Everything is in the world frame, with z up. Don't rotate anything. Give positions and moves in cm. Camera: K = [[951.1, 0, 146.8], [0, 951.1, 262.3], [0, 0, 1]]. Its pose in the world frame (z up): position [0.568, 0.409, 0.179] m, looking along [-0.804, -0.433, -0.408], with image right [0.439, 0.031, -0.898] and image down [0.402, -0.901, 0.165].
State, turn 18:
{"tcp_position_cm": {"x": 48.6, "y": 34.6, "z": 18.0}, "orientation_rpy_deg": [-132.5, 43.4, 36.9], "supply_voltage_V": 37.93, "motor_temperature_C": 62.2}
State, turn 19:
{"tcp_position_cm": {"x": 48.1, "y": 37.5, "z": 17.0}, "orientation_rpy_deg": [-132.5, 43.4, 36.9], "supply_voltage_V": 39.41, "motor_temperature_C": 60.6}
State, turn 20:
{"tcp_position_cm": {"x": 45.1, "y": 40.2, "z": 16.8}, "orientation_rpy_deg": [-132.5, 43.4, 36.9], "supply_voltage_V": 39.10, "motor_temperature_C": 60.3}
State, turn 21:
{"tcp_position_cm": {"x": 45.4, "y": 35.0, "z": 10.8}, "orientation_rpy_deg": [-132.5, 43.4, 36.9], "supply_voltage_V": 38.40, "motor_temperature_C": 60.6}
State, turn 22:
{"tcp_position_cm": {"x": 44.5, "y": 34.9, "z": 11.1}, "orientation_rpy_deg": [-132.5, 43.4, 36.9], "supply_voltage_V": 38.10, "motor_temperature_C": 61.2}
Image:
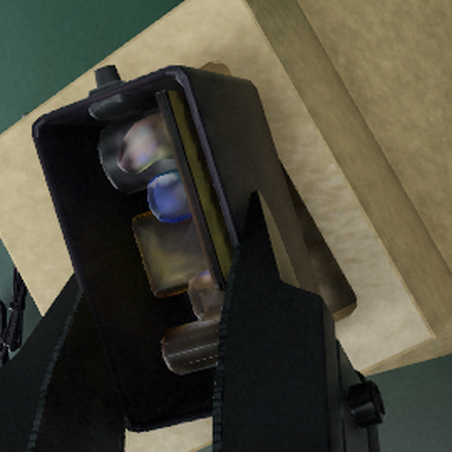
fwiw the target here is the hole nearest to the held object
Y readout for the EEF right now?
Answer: 34.9
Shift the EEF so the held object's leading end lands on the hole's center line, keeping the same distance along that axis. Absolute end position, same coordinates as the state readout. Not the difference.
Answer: {"x": 44.4, "y": 35.1, "z": 11.1}
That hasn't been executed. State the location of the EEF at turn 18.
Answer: {"x": 48.6, "y": 34.6, "z": 18.0}
